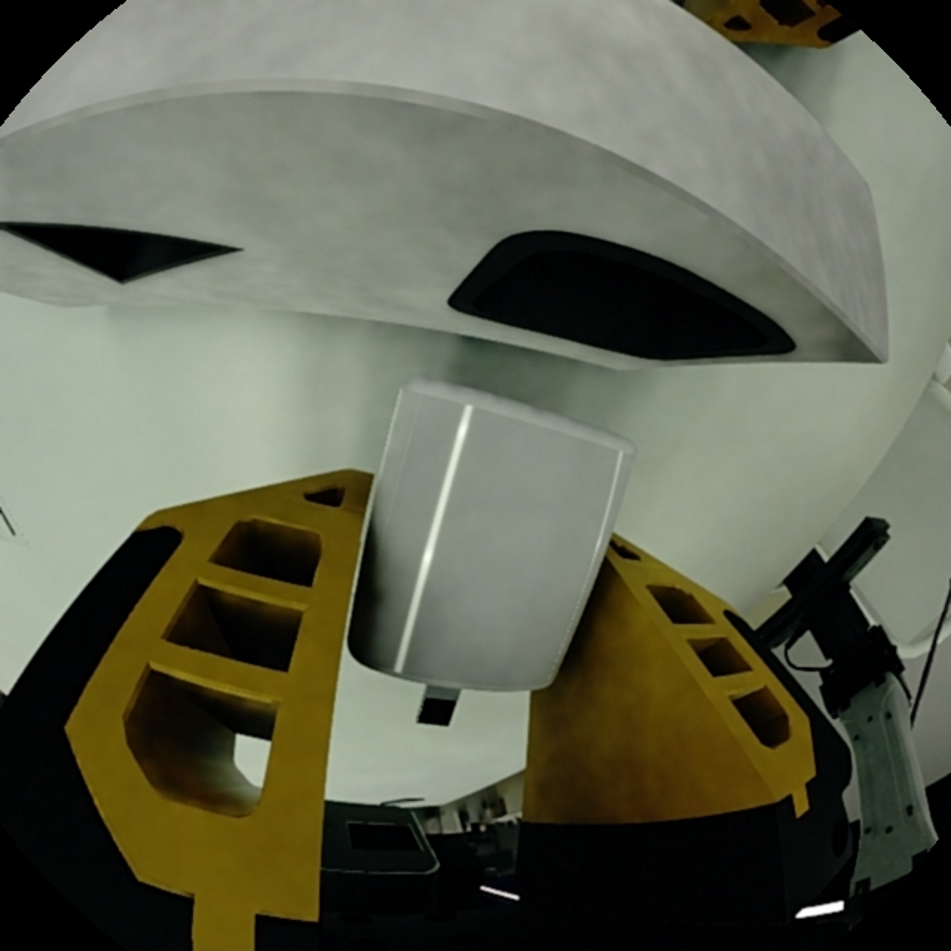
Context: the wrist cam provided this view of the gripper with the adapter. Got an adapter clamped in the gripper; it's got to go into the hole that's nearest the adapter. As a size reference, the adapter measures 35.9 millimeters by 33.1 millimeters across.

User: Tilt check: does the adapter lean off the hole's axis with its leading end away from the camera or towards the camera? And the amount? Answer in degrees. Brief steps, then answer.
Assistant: If it were straight, the adapter would be seen about 88° from end-on
It's seen about 87° from end-on
Its tail end leans 88 - 87 = 1° towards the camera, so its leading end points away from the camera
=> 1° away

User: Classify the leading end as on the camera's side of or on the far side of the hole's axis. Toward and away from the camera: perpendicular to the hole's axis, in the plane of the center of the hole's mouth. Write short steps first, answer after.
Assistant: Leading end at [513, 405], hole at [617, 318]
Gap along the axis ≈ 15.9 mm
Pushed straight in, it lands at [526, 312]
Its miss has a component of 7.1 px away from the camera
Scale that way ≈ 1.71 px/mm
Offset = 7.1 / 1.71 = 4.2 mm
=> Far side

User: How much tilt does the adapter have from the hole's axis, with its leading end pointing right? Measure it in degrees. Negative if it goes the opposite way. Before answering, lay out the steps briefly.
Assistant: Leading end at [513, 405]
50 mm back along its center line: [438, 665]
If it were straight, that would be at [470, 670]
The difference has a component of 31.1 px left
At about 5.15 px/mm, that's 31.1 / 5.15 = 6.0 mm
Its tail end leans asin(6.0 / 50) = 7° that way, so its leading end points right
=> 7

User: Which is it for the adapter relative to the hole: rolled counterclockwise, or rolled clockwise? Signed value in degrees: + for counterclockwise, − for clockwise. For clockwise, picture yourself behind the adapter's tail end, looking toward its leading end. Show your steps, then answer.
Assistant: Across its leading end, its midline runs from [406, 376] to [606, 434]
Matched to the hole, that would run from [406, 375] to [601, 433]
So it's rolled about 6° counterclockwise
=> 6

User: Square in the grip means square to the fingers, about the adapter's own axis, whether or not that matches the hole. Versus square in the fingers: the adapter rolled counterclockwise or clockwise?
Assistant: Counterclockwise
